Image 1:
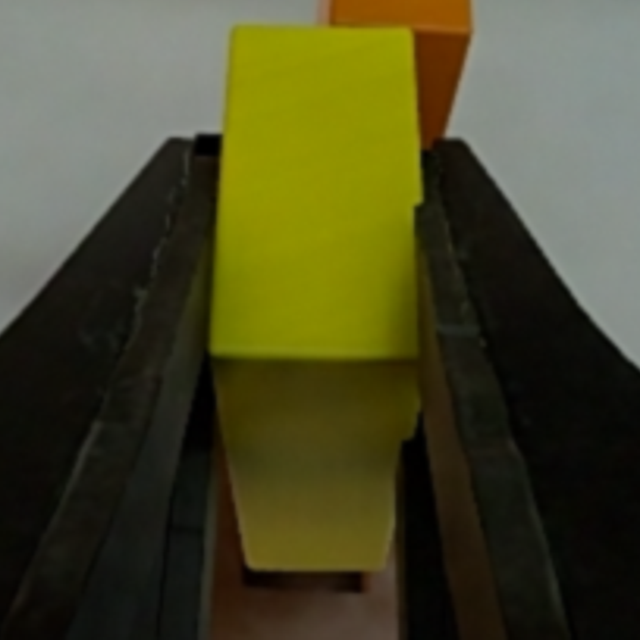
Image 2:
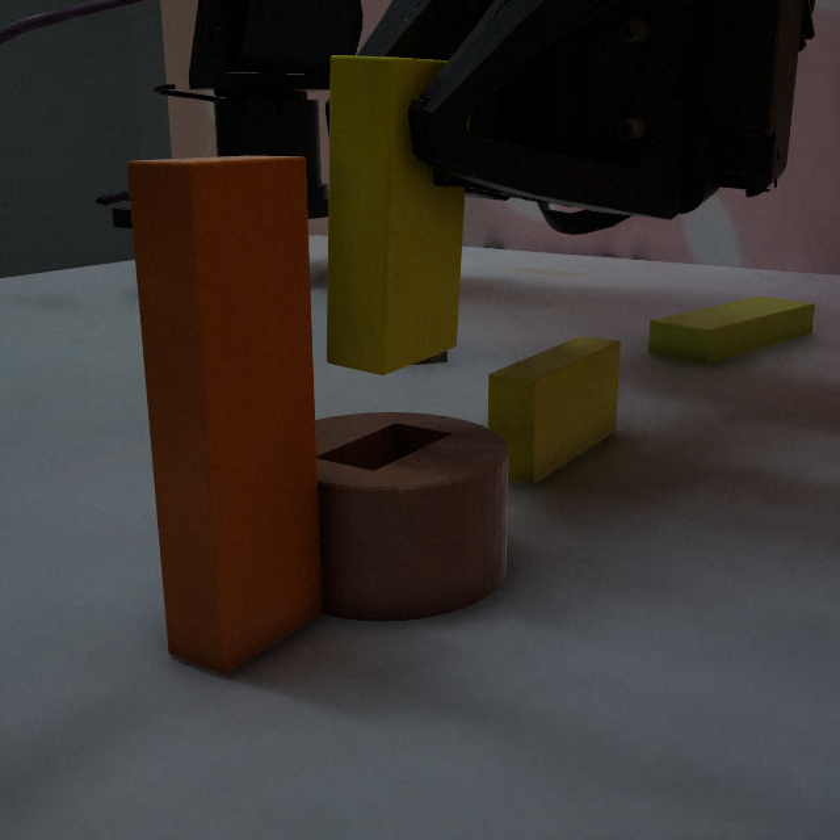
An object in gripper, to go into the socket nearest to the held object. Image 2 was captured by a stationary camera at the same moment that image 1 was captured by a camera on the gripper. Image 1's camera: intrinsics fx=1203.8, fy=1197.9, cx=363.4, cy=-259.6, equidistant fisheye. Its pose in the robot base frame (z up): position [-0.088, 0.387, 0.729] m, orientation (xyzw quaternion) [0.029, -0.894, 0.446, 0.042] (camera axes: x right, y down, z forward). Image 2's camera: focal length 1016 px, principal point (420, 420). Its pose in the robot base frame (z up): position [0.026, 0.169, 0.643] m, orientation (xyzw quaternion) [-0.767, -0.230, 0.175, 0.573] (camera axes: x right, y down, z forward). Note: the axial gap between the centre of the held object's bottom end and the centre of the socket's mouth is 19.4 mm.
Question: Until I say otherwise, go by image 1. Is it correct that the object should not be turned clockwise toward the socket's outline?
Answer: No
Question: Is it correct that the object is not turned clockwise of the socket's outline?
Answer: Yes
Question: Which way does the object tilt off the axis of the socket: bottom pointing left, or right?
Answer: Right
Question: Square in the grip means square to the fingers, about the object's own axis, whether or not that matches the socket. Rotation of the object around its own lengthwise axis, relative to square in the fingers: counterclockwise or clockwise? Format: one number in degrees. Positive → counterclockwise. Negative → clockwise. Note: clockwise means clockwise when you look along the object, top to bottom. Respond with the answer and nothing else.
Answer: 1
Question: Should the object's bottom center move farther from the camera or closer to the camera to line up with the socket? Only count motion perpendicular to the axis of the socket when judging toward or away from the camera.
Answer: Farther
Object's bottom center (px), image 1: (315, 451)
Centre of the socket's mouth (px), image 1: (310, 480)
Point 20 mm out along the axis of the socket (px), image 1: (322, 429)
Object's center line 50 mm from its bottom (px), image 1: (319, 239)
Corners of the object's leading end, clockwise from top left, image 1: (254, 338), (378, 339), (384, 571), (246, 570)
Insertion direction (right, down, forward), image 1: [-0.10, 0.79, 0.60]
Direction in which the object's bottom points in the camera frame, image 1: [-0.04, 0.81, 0.59]
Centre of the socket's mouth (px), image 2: (385, 445)
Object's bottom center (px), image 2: (393, 355)
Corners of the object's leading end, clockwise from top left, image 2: (325, 363), (402, 336), (457, 347), (384, 376)
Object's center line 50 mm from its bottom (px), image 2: (402, 108)
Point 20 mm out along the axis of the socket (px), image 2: (384, 354)
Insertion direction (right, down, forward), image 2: [0.00, 0.96, 0.28]
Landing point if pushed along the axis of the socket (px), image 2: (394, 442)
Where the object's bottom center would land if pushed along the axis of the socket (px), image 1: (305, 498)
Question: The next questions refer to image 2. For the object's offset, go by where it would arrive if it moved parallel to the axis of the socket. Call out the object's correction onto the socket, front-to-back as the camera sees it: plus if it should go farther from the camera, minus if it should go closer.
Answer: -1.8 mm
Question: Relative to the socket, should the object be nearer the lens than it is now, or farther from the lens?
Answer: Nearer
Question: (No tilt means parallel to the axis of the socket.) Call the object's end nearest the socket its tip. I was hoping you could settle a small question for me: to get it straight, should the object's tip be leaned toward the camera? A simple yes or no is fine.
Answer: Yes
